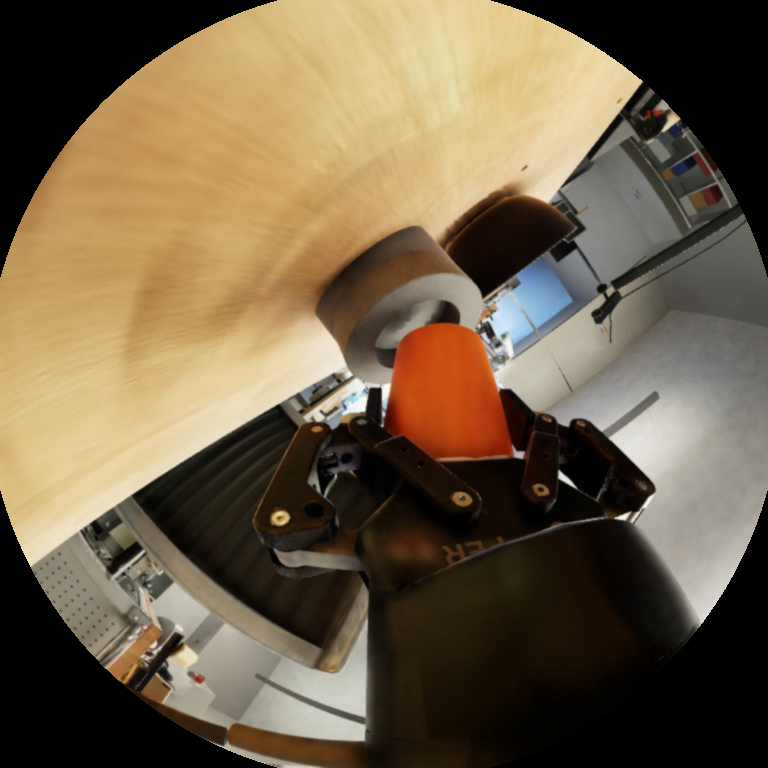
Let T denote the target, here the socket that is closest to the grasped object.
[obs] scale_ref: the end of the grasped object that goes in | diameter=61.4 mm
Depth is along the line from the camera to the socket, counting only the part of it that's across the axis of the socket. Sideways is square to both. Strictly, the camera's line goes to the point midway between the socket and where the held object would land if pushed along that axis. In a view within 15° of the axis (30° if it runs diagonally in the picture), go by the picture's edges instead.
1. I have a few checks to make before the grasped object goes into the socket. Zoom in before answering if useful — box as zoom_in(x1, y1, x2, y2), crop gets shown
zoom_in(310, 240, 580, 510)
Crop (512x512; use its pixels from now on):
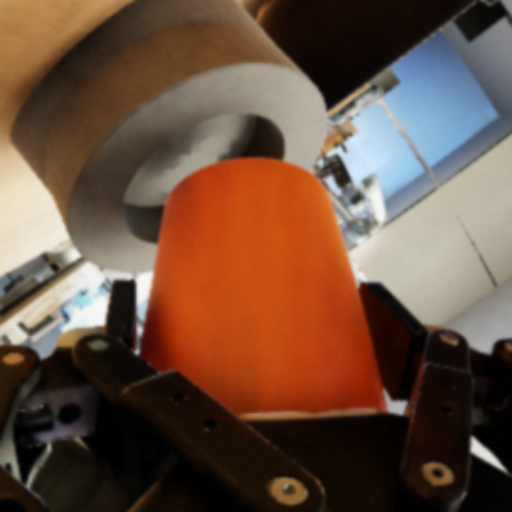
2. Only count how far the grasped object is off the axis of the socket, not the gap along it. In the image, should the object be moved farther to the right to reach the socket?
No
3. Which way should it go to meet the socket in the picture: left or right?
Left
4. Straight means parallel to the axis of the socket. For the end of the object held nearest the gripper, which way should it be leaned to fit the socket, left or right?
right
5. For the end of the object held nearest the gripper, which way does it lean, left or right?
left
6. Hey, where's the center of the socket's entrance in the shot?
(207, 185)
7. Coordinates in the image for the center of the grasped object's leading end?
(247, 201)
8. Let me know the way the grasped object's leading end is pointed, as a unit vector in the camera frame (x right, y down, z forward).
[0.04, -0.91, 0.41]
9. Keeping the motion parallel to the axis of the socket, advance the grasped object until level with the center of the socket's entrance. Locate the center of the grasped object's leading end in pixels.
(227, 172)
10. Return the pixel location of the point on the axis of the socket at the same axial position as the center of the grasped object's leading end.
(226, 214)
